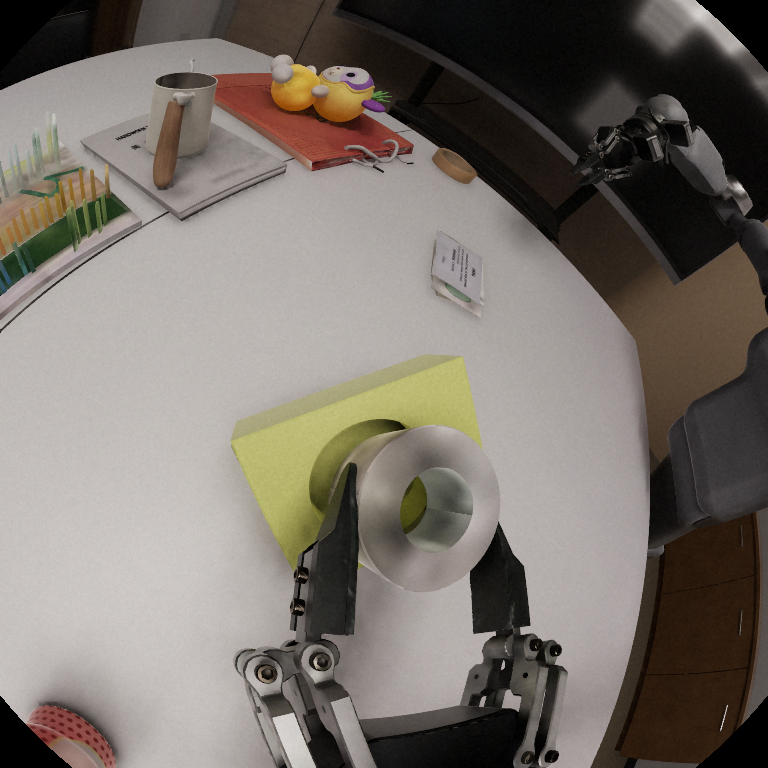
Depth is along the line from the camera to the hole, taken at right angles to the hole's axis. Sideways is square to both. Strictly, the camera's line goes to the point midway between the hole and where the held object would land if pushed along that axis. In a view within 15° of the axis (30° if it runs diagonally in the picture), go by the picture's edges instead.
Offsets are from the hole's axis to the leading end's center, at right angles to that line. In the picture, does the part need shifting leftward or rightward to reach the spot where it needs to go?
It needs shifting leftward.
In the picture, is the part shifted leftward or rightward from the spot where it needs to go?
It's shifted rightward.
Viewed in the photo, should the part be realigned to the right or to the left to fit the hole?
Left
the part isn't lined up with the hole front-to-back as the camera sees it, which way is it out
back, away from the camera
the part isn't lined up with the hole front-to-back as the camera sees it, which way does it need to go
forward, toward the camera
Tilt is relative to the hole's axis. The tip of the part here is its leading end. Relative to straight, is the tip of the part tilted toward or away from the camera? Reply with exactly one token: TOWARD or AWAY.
AWAY
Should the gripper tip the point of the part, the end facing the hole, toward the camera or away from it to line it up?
Toward the camera
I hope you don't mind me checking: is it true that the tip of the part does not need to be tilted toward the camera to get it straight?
No
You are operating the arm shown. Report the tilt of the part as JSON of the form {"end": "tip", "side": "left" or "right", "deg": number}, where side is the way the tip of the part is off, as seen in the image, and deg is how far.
{"end": "tip", "side": "left", "deg": 16}
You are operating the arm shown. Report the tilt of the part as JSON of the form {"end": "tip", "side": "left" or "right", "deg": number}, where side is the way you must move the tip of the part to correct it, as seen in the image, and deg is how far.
{"end": "tip", "side": "right", "deg": 16}
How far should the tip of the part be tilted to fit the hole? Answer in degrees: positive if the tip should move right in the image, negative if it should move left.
+16°
